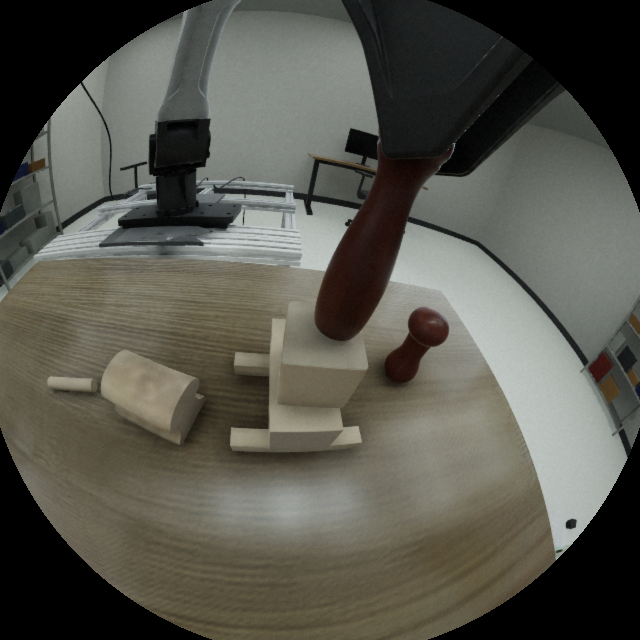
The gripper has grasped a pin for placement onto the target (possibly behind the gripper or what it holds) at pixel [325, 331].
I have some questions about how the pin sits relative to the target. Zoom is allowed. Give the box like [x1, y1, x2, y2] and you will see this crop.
[150, 130, 510, 490]
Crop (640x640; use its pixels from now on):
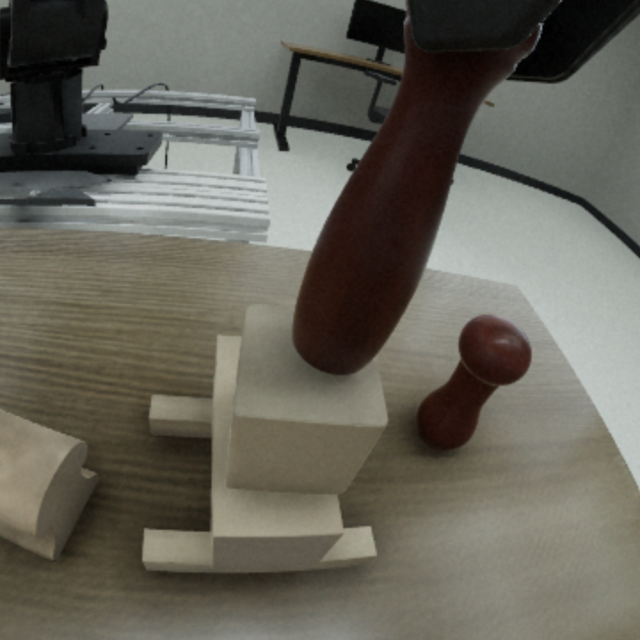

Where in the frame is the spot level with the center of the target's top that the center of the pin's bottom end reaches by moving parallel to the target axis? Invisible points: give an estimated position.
(328, 350)

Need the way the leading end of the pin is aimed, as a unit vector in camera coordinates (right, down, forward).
[-0.25, 0.67, 0.70]

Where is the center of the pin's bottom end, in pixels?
(331, 344)

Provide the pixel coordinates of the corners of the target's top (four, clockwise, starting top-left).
(246, 300), (368, 318), (390, 428), (233, 413)

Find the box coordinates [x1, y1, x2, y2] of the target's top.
[233, 300, 390, 428]

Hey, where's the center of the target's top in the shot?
(311, 358)

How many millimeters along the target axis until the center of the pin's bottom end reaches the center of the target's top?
1.8 mm

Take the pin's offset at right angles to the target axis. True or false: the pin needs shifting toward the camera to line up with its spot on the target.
True

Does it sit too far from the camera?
Yes.

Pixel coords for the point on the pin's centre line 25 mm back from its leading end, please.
(376, 242)

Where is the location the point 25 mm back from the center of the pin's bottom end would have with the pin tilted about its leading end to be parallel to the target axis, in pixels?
(367, 235)

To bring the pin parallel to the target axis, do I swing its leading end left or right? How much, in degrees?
right, 4°

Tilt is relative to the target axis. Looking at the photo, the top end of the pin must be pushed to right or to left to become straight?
left

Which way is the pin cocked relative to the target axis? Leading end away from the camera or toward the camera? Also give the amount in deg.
away, 3°

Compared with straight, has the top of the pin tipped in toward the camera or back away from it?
It has tipped 3 degrees in toward the camera.

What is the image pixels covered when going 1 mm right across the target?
5.1
